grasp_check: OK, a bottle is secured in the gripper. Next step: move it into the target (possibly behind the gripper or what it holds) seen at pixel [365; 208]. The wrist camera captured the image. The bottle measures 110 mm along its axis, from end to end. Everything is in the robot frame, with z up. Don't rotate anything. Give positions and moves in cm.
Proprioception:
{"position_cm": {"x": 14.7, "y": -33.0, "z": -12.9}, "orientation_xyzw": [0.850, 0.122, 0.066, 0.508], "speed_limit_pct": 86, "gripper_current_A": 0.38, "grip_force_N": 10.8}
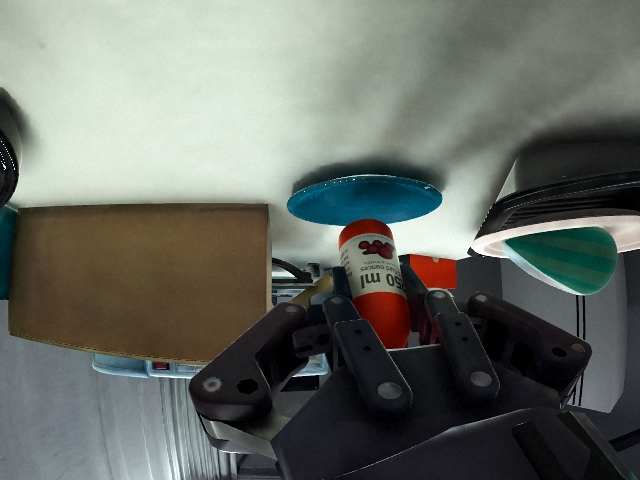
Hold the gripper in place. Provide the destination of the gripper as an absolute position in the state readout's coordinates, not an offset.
{"x": 14.7, "y": -33.0, "z": -12.9}
